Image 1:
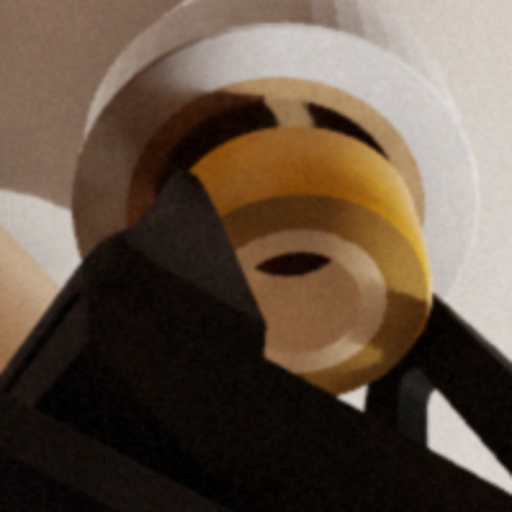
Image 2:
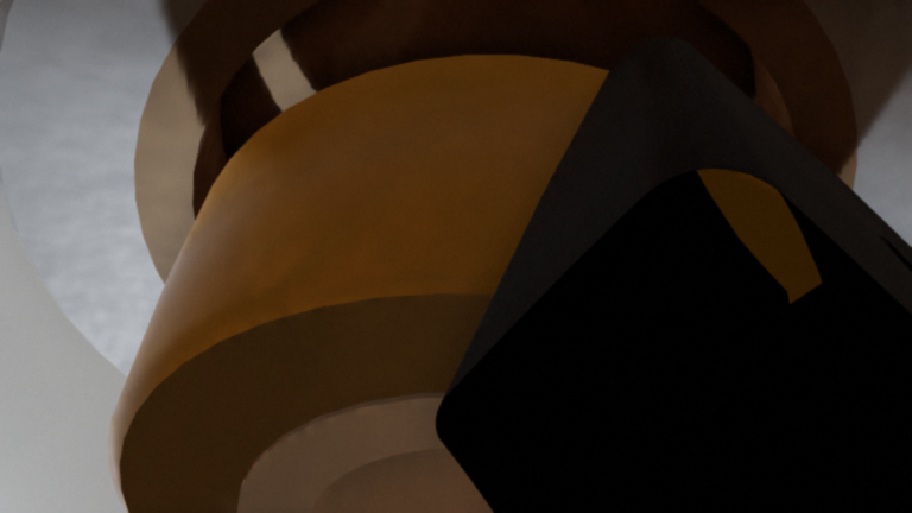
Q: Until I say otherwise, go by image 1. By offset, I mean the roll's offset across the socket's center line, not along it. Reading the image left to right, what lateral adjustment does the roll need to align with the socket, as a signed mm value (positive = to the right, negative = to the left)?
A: -2.2 mm

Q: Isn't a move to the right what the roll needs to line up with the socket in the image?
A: No

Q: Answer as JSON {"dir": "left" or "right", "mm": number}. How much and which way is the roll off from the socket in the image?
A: {"dir": "right", "mm": 2.2}

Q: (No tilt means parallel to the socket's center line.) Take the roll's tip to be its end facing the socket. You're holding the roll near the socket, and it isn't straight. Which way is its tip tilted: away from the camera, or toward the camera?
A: toward

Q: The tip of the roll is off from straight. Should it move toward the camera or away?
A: away
